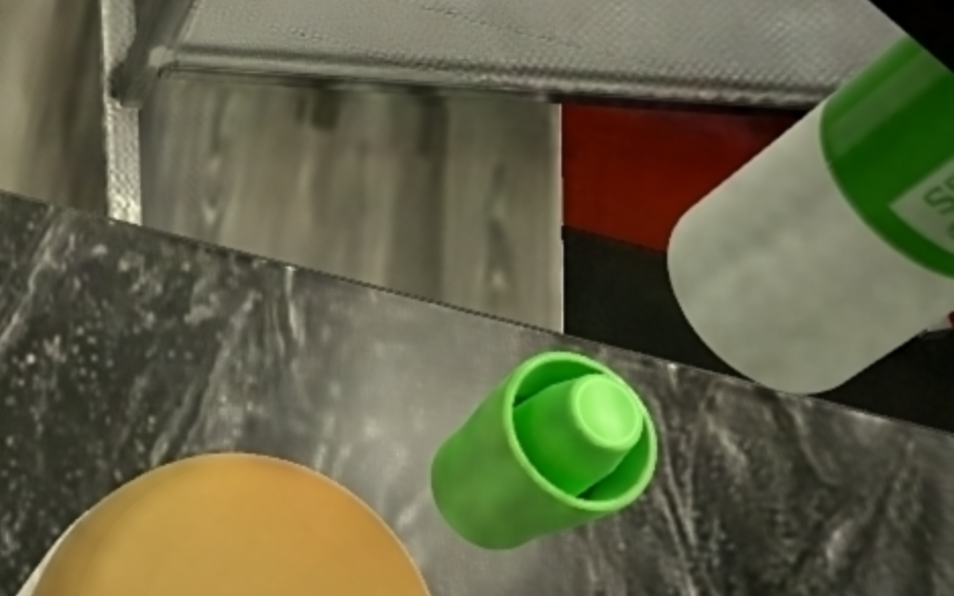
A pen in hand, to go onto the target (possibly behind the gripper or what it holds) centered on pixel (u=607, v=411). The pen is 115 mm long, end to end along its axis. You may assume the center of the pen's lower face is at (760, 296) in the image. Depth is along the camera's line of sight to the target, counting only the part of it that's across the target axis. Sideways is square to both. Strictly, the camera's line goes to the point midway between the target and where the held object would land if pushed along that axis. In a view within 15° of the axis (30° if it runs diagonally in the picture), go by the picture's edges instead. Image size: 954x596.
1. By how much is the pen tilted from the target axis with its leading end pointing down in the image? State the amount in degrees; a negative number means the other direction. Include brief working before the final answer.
Leading end at (760, 296)
10 mm back along its center line: (845, 235)
If it were straight, that would be at (843, 242)
The difference has a component of 5.0 px up in the image
At about 13.51 px/mm, that's 5.0 / 13.51 = 0.4 mm
Its back end leans asin(0.4 / 10) = 2° that way, so its leading end points down in the image
Answer: 2
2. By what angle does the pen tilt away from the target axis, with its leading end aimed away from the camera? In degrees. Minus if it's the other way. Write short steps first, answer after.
Leading end at (760, 296)
10 mm back along its center line: (845, 235)
If it were straight, that would be at (843, 242)
The difference has a component of 5.5 px farther from the camera
At about 9.05 px/mm, that's 5.5 / 9.05 = 0.6 mm
Its back end leans asin(0.6 / 10) = 3° that way, so its leading end points closer to the camera
Answer: -3
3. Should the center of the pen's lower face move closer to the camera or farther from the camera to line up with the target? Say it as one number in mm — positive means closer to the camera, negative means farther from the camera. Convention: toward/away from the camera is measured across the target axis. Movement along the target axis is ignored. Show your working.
Leading end at (760, 296), target at (607, 411)
Gap along the axis ≈ 32.6 mm
Pushed straight on, it lands at (562, 426)
Its miss has a component of 45.2 px closer to the camera
Scale that way ≈ 7.6 px/mm
Offset = 45.2 / 7.6 = 5.9 mm
Answer: -5.9
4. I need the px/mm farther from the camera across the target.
7.5
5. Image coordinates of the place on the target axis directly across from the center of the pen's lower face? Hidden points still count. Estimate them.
(812, 280)
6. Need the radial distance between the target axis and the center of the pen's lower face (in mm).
6.1 mm
